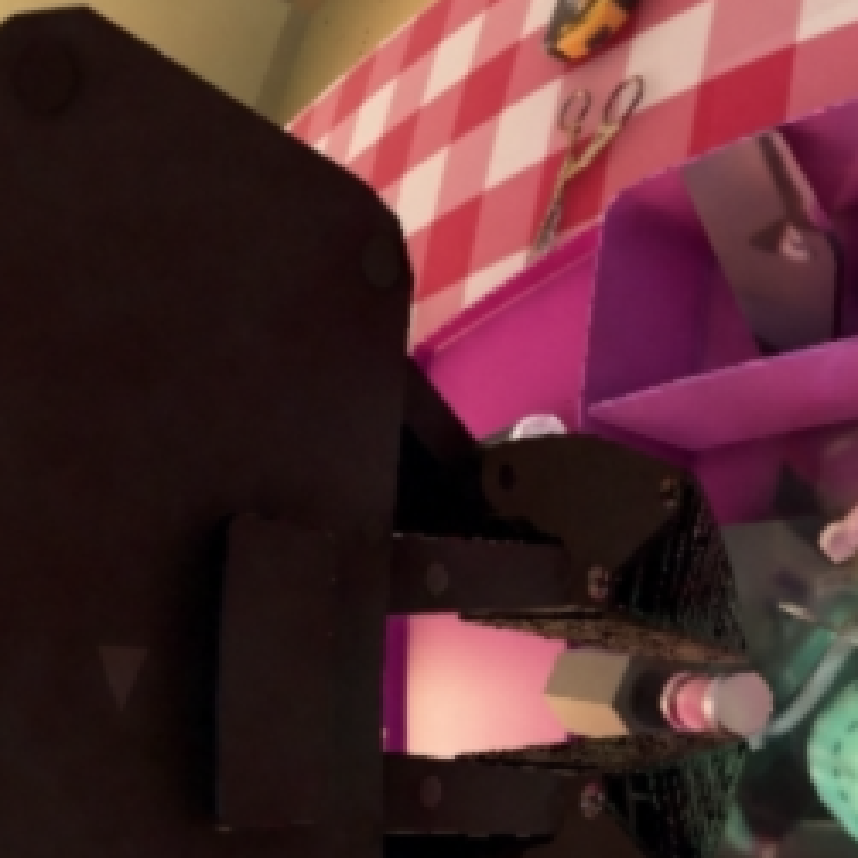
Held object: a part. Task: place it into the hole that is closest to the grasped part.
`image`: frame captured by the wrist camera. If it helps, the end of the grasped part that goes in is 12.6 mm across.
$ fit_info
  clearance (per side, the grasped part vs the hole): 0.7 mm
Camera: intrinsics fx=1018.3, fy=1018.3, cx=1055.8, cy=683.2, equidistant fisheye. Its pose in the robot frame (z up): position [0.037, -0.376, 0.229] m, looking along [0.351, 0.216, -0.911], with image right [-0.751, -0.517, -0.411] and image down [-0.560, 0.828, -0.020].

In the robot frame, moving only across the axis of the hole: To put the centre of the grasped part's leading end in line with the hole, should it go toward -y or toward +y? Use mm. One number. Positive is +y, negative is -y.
0
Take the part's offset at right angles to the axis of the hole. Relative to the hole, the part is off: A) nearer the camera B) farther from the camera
A
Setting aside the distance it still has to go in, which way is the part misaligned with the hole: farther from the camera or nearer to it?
Nearer
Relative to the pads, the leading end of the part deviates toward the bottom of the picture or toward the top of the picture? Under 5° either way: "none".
none
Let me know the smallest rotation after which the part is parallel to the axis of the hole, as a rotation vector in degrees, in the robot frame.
[8, -13, 0]
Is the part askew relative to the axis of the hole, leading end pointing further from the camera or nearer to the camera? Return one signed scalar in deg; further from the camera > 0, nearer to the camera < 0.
+16
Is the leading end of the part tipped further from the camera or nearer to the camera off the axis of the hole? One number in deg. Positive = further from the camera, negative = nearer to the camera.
+16
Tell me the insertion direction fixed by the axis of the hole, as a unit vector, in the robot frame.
[0.84, 0.49, -0.24]
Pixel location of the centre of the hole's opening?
(656, 698)
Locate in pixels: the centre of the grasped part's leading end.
(687, 701)
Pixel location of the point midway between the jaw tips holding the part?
(725, 697)
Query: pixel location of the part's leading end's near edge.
(660, 697)
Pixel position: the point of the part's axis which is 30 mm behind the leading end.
(728, 709)
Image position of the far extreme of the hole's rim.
(681, 702)
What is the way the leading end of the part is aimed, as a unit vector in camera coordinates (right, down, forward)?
[-0.59, -0.04, 0.81]
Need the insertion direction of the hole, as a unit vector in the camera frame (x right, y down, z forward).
[-0.78, -0.05, 0.62]
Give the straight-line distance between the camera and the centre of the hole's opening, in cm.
24.0 cm
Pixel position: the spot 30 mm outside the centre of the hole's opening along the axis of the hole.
(725, 708)
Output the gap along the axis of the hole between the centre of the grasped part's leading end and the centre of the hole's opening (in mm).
17 mm
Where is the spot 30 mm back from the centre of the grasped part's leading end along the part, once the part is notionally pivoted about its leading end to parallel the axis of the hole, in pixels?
(766, 711)
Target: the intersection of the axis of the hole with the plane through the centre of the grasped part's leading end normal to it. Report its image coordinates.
(694, 703)
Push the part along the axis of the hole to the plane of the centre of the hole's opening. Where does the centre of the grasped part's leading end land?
(650, 696)
